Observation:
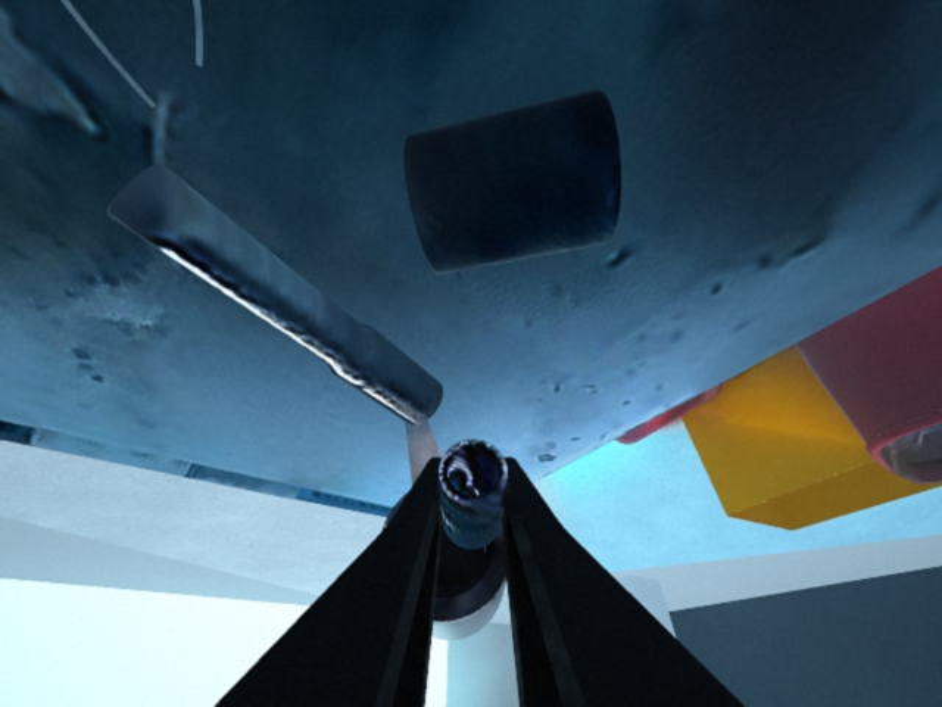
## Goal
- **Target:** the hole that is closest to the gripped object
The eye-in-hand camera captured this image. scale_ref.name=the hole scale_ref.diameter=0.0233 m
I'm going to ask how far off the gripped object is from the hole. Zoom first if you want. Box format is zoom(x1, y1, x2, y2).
zoom(340, 440, 570, 670)
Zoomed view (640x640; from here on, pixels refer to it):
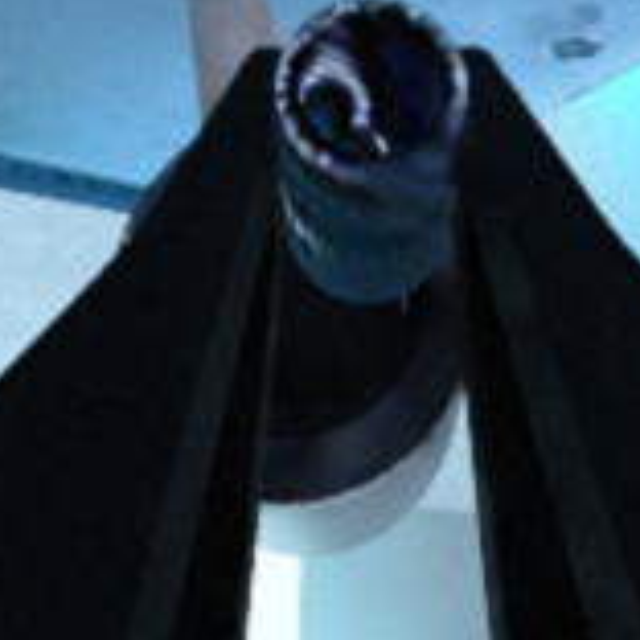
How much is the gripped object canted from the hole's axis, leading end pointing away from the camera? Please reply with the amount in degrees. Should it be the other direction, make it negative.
0
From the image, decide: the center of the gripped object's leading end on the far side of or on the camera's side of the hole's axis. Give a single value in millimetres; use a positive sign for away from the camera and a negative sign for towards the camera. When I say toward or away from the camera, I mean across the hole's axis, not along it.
+5.5
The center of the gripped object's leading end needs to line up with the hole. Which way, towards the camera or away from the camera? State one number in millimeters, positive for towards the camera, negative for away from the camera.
+5.5
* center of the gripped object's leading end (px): [367, 213]
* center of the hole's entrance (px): [295, 279]
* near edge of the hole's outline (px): [304, 408]
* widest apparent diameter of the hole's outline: 243 px
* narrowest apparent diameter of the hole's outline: 221 px
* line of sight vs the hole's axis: 17°
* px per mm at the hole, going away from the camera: 10.2
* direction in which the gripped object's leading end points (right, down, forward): [-0.01, 0.68, 0.74]
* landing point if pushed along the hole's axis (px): [367, 214]
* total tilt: 1°
